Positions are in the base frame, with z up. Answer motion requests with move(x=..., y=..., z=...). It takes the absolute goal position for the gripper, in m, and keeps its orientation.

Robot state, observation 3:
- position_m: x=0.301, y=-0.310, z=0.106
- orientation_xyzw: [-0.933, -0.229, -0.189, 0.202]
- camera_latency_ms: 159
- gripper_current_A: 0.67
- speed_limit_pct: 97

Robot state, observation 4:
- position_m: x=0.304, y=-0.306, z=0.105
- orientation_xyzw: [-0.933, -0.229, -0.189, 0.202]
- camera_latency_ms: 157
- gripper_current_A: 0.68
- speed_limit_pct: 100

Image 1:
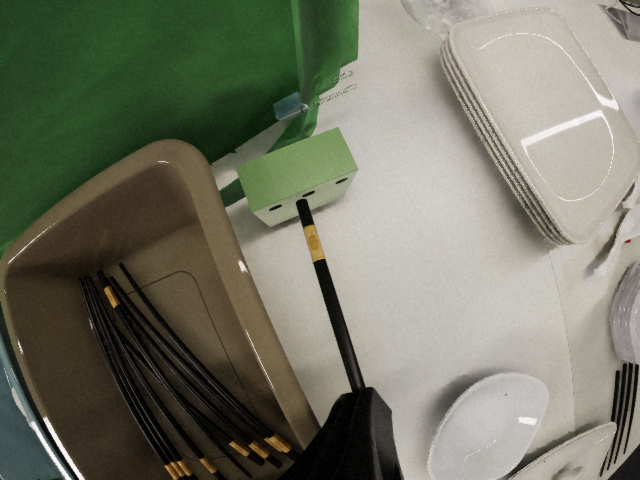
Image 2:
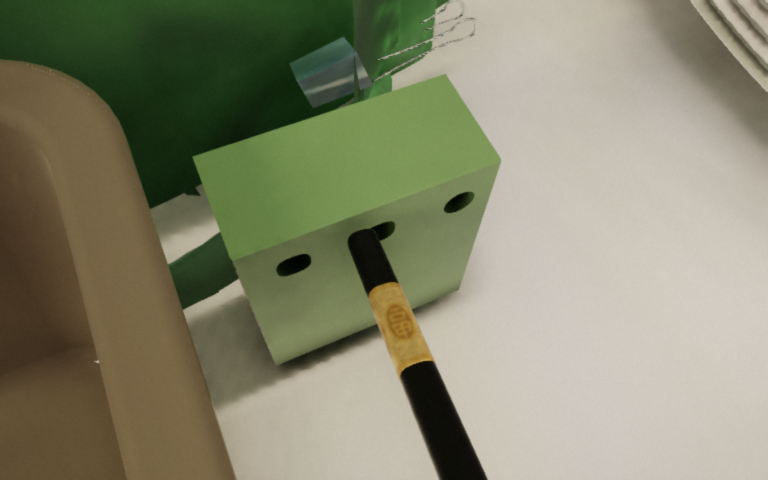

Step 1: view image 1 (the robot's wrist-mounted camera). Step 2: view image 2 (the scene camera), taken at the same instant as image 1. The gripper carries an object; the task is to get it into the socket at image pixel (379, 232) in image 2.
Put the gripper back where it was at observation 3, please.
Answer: move(x=0.301, y=-0.310, z=0.106)
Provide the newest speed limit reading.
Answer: 100%
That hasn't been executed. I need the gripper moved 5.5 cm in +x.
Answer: move(x=0.359, y=-0.306, z=0.105)
